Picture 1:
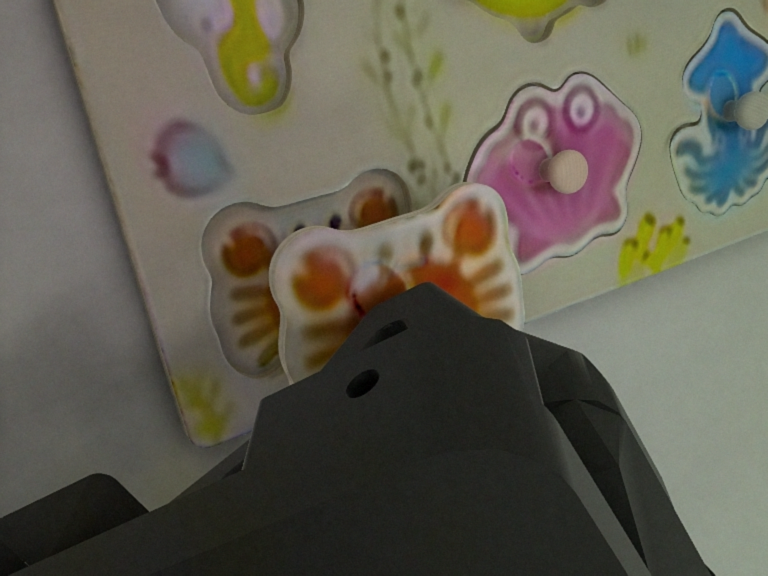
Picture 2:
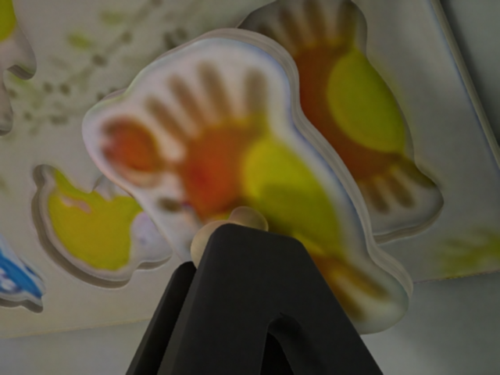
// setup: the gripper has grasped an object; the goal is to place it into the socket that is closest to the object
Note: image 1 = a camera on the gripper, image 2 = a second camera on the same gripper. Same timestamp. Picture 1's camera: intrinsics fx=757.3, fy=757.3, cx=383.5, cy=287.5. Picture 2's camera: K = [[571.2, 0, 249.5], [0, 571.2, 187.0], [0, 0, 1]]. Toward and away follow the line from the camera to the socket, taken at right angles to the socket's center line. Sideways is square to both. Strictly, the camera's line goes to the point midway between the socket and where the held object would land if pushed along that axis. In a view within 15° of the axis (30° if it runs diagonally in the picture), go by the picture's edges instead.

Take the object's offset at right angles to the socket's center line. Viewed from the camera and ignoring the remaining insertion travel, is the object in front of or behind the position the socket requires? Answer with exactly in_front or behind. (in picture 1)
behind
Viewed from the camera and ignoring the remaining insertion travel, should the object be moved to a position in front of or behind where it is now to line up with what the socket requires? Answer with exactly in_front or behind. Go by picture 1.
in_front
